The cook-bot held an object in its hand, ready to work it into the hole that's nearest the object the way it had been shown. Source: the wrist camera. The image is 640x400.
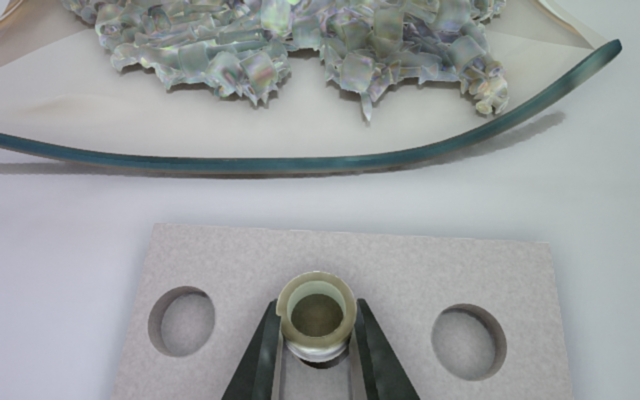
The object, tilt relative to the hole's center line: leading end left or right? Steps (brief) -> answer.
Leading end at (317,327)
10 mm back along its center line: (316,310)
If it were straight, that would be at (314,322)
The difference has a component of 2.4 px right
At about 5.37 px/mm, that's 2.4 / 5.37 = 0.4 mm
Its tail end leans asin(0.4 / 10) = 2° that way, so its leading end points left
So: left

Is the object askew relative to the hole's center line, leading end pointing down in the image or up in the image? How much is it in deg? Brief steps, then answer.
Leading end at (317,327)
10 mm back along its center line: (316,310)
If it were straight, that would be at (314,322)
The difference has a component of 11.5 px up in the image
At about 5.58 px/mm, that's 11.5 / 5.58 = 2.1 mm
Its tail end leans asin(2.1 / 10) = 12° that way, so its leading end points down in the image
So: down, 12 deg
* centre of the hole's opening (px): (320,330)
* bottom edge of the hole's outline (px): (320,369)
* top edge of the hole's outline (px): (320,294)
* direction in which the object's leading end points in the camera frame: [0.02, 0.57, 0.82]

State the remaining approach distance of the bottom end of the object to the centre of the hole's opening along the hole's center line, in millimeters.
Can't tell exactly from nearly end-on: probably 0 to 7 mm. A look from the side would settle it.
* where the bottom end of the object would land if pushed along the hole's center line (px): (319,329)
